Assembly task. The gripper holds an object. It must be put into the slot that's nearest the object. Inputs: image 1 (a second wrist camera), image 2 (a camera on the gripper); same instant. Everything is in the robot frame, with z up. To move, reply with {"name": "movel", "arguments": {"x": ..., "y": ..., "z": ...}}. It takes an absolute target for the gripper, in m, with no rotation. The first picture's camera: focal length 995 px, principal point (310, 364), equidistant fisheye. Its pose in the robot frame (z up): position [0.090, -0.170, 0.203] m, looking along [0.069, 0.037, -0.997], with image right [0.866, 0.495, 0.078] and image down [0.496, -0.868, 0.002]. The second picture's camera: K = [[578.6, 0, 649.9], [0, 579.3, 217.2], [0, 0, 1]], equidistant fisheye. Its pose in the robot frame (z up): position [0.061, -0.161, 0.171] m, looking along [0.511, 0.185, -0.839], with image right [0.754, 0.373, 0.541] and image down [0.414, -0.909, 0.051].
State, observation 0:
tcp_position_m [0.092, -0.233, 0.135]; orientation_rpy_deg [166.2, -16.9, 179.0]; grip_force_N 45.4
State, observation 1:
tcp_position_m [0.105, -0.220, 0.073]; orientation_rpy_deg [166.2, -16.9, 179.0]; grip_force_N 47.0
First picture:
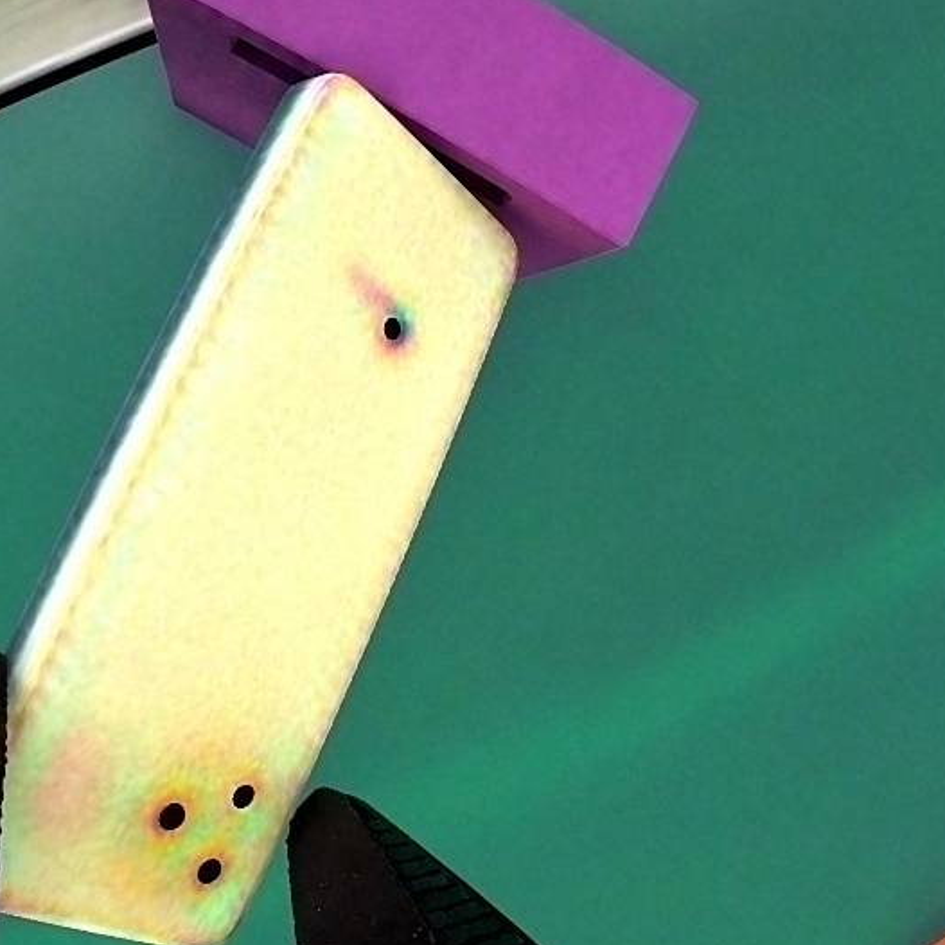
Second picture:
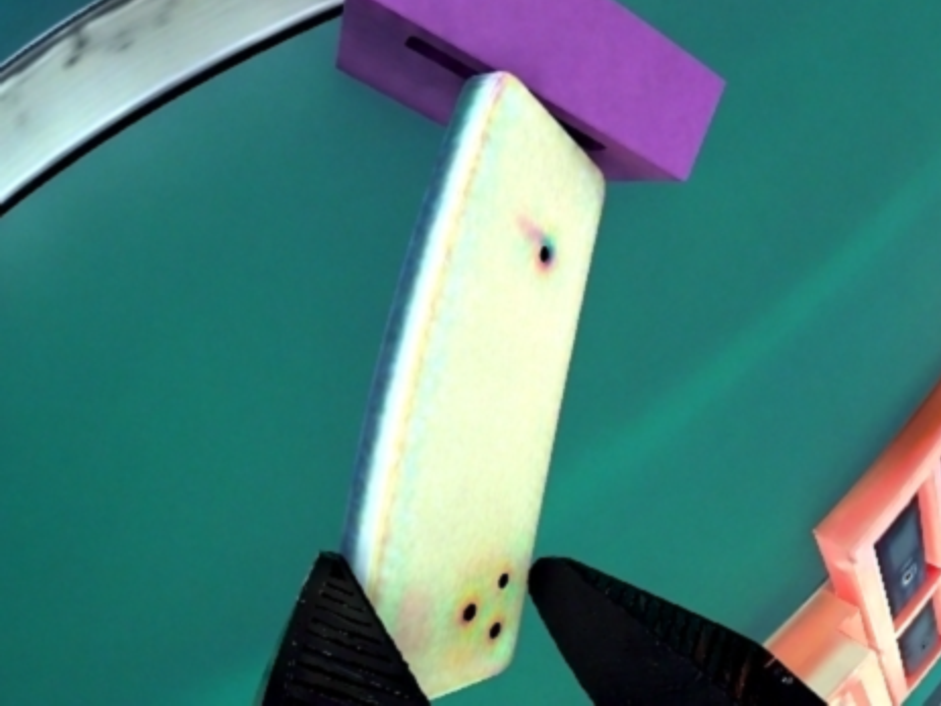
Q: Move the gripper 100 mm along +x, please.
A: {"name": "movel", "arguments": {"x": 0.205, "y": -0.220, "z": 0.073}}
